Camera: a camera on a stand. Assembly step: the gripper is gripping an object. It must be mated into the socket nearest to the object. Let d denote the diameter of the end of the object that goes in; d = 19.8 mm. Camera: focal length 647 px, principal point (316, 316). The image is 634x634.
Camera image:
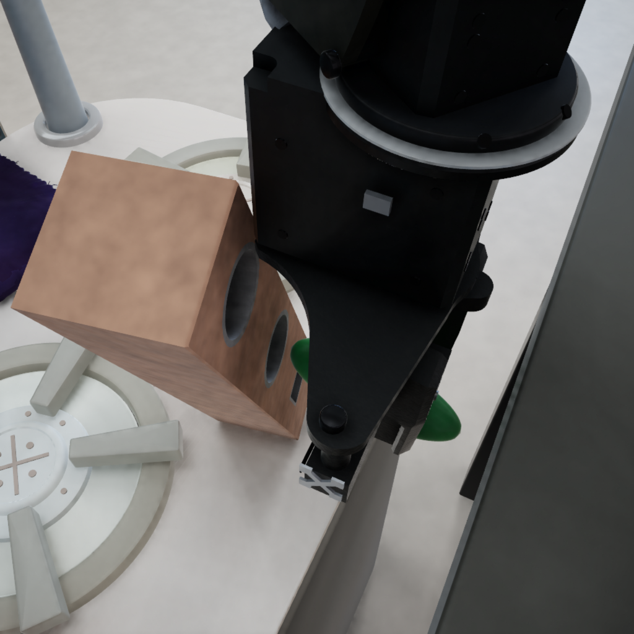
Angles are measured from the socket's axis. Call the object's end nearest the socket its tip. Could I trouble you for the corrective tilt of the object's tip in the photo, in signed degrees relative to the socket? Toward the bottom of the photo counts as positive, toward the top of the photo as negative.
+14.3°
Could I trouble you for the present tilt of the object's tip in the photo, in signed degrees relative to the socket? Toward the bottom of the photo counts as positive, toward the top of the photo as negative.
-14.3°
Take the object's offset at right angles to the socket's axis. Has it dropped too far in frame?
No
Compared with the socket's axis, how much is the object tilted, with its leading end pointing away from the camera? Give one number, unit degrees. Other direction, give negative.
-4.0
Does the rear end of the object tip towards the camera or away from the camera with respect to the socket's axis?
away
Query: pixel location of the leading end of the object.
(291, 347)
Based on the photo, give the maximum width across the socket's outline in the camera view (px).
70
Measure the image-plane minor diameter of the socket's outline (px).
15
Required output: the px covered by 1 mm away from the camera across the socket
0.7
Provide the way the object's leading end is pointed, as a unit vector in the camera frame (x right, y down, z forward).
[-0.89, -0.45, 0.10]
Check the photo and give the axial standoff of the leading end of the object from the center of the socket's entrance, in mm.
4.5
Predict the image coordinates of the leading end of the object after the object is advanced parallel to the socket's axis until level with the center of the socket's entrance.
(277, 344)
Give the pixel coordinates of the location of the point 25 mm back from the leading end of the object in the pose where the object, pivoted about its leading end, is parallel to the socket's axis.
(369, 364)
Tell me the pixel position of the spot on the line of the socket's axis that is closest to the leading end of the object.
(290, 351)
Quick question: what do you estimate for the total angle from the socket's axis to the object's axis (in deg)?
14.8
